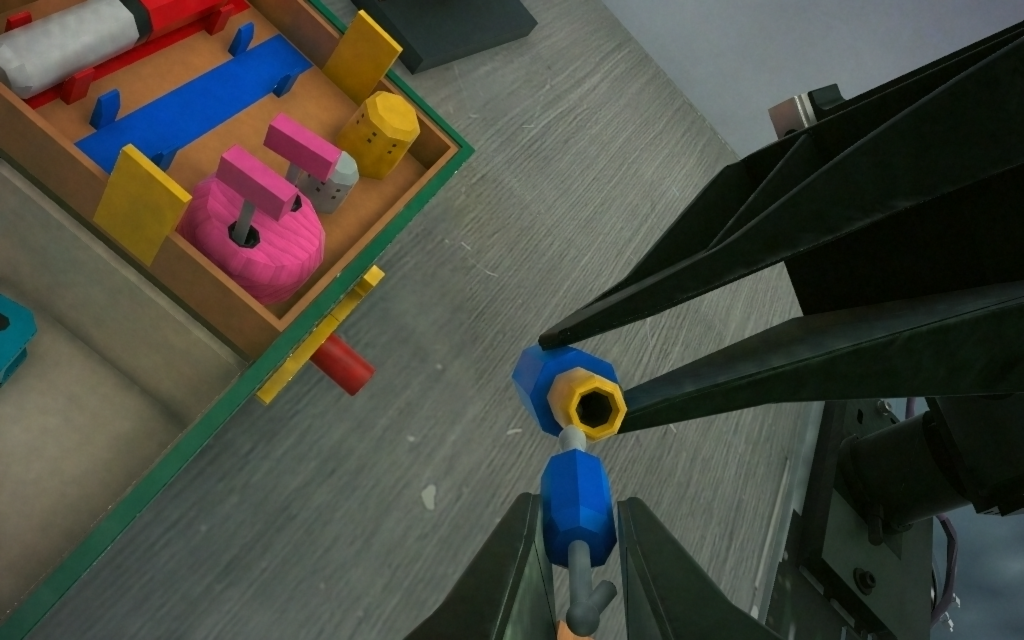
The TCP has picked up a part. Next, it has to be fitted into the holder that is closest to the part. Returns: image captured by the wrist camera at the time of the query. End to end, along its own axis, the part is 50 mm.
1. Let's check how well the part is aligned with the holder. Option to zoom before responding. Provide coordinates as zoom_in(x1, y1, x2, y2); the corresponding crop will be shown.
zoom_in(460, 340, 670, 550)
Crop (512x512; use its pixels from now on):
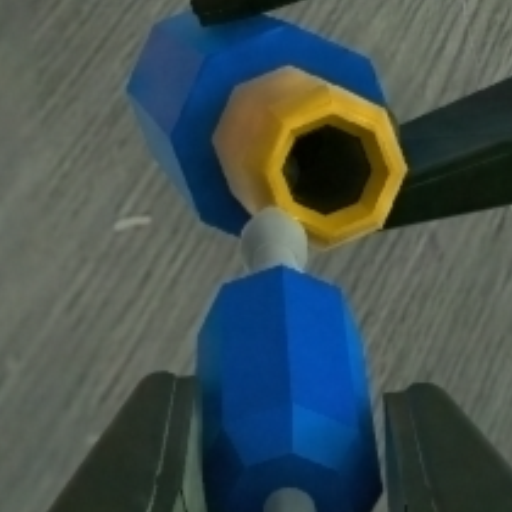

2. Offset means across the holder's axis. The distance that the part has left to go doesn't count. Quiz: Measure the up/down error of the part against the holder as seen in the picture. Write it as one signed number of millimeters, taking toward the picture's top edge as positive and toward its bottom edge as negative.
-3 mm

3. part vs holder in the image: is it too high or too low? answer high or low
low

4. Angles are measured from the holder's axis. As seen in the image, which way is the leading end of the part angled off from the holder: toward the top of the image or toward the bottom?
top

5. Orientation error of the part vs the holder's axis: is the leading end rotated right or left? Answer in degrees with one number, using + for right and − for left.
+7

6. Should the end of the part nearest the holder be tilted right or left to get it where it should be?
left
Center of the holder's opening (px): (330, 171)
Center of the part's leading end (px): (271, 216)
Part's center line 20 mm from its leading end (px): (280, 361)
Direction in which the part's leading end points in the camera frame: [0.05, -0.28, 0.96]
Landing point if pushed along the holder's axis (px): (269, 212)
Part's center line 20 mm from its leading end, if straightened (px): (322, 283)
